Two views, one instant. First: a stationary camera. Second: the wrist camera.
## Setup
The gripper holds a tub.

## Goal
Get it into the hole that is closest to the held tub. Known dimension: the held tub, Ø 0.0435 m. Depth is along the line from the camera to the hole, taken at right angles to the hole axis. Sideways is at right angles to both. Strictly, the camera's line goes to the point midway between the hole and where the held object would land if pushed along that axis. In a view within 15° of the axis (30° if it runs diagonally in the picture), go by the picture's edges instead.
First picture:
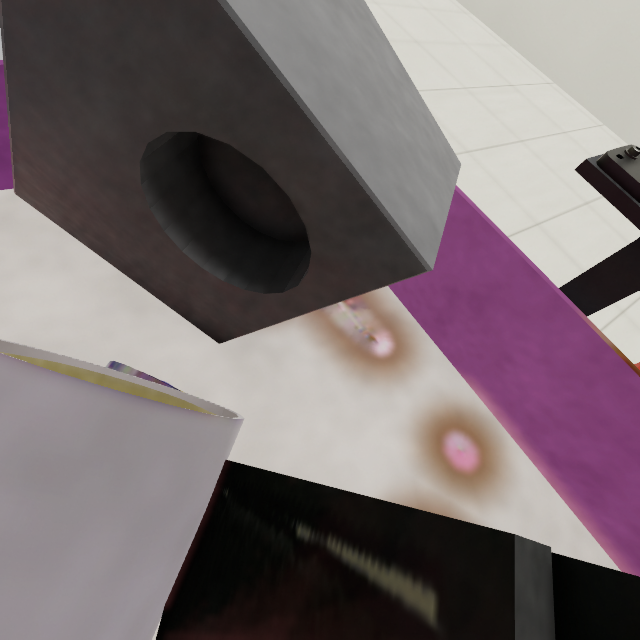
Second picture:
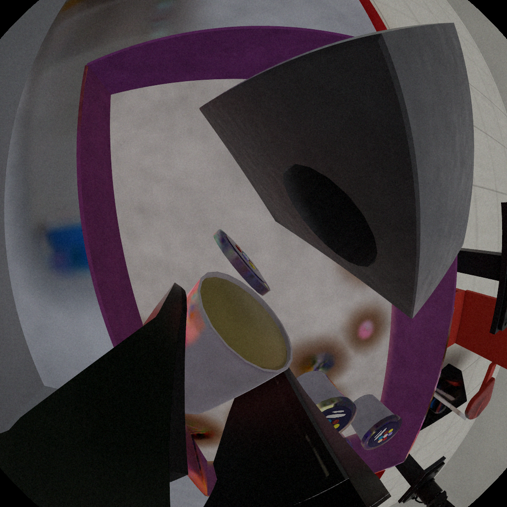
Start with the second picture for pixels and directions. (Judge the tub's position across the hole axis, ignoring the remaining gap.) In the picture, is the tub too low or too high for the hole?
It's too low in the picture.

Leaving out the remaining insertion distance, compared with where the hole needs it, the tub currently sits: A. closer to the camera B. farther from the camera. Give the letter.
A

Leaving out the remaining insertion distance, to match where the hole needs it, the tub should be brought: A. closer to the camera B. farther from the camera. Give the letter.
B

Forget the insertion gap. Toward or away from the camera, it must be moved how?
Away from the camera

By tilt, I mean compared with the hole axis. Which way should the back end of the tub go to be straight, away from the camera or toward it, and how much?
Toward the camera, 17 degrees.

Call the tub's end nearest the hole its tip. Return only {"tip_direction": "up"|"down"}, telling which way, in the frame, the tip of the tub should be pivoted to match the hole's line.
{"tip_direction": "down"}

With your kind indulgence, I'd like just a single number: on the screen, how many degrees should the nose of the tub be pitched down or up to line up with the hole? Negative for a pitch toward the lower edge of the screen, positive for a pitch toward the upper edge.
-2°

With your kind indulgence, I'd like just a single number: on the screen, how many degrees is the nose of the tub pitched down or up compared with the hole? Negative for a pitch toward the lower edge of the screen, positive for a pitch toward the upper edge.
+2°
